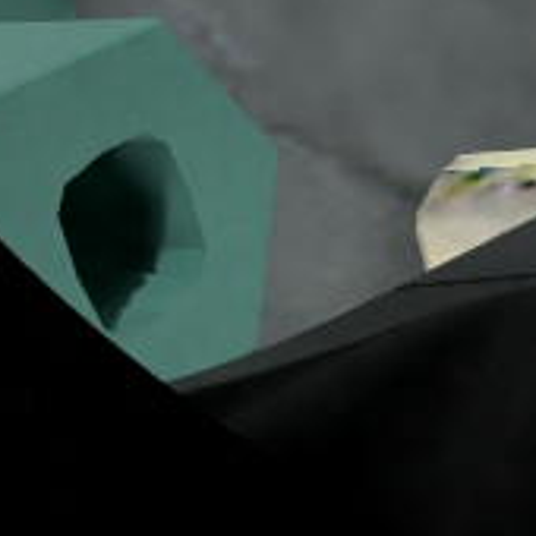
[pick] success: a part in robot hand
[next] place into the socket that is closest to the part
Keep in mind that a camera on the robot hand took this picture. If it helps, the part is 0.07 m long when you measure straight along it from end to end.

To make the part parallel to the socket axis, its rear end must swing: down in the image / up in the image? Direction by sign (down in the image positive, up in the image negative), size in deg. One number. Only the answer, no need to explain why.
6
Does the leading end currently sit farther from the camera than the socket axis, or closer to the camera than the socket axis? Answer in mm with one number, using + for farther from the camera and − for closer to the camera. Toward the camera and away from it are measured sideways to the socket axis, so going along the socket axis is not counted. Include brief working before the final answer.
Leading end at [444, 243], socket at [136, 234]
Gap along the axis ≈ 21.3 mm
Pushed straight in, it lands at [217, 226]
Its miss has a component of 79.7 px farther from the camera
Scale that way ≈ 10.36 px/mm
Offset = 79.7 / 10.36 = 7.7 mm
Answer: 7.7
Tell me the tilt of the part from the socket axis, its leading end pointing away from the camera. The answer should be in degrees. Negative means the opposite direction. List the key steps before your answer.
If it were straight, the part would be seen about 53° from end-on
It's seen about 62° from end-on
Its rear end leans 62 - 53 = 9° farther from the camera, so its leading end points closer to the camera
Answer: -9
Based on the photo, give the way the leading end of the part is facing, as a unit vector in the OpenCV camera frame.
[-0.91, 0.08, 0.41]
